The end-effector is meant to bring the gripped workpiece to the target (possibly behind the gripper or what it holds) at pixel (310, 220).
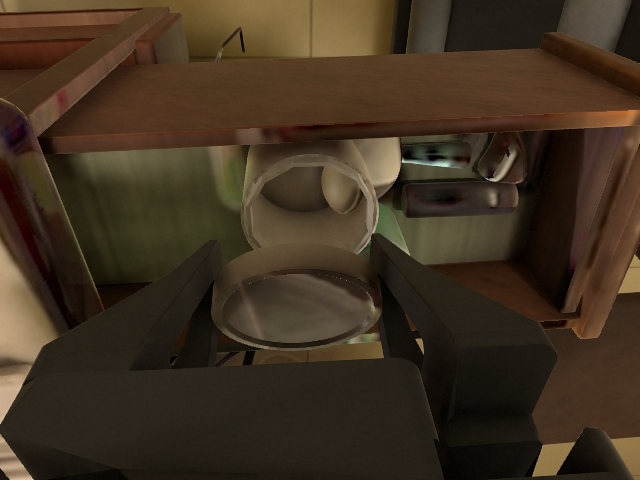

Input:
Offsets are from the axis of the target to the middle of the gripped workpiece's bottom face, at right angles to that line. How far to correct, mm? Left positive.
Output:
-6.6 mm
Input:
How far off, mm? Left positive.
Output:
6.6 mm
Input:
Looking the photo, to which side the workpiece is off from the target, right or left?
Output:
Left
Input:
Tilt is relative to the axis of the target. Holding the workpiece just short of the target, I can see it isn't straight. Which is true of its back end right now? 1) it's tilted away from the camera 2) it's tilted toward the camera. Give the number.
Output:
1
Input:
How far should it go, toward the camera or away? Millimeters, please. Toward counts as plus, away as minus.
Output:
+9.0 mm
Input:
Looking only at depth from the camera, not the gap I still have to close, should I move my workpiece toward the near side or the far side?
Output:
Toward the near side.
